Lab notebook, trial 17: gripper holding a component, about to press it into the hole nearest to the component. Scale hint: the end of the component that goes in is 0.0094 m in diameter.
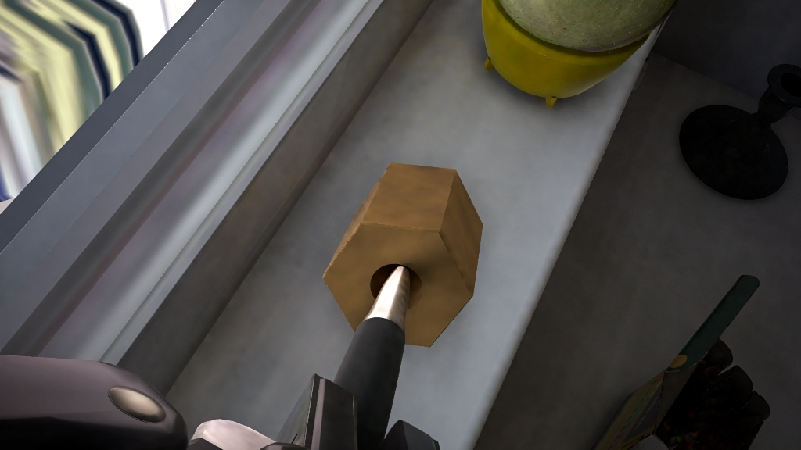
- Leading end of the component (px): (401, 272)
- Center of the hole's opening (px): (396, 287)
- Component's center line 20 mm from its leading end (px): (384, 326)
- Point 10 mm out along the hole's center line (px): (389, 309)
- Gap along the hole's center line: 1.2 mm
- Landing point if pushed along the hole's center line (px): (402, 269)
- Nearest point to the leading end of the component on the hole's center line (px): (395, 290)
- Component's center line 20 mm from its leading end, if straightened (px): (386, 318)

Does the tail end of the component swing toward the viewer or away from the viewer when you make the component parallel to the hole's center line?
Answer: Toward

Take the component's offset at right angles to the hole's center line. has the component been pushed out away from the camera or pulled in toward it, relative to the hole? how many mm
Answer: pulled in toward the camera, 4.9 mm
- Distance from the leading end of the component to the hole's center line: 4.9 mm
